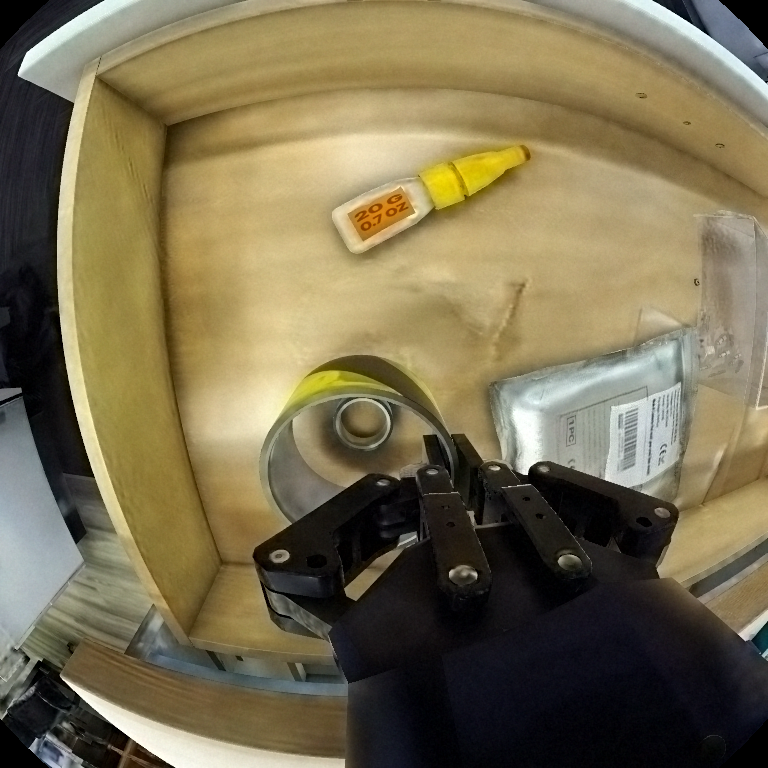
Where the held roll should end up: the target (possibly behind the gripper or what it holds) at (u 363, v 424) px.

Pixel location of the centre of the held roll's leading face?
x=362, y=431

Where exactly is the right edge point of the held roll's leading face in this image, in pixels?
x=439, y=436

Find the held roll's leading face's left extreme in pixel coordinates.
x=285, y=424

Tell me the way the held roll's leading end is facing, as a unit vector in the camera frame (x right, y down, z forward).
[-0.03, -0.30, 0.95]

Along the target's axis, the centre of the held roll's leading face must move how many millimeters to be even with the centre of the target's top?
6 mm

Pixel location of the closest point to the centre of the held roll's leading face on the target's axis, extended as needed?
x=362, y=428

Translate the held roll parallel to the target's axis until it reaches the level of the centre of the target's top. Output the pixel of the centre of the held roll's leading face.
x=362, y=426

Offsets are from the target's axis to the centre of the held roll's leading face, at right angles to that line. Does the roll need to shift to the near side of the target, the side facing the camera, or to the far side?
near

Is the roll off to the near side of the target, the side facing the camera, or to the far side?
far

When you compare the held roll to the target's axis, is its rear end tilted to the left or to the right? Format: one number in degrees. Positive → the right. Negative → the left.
0.2

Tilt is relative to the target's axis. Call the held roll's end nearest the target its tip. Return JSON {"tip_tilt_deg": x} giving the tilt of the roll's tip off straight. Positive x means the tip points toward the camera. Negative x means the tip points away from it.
{"tip_tilt_deg": 2.9}

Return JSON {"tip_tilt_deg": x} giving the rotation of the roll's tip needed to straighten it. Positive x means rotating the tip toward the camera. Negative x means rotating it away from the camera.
{"tip_tilt_deg": -2.9}
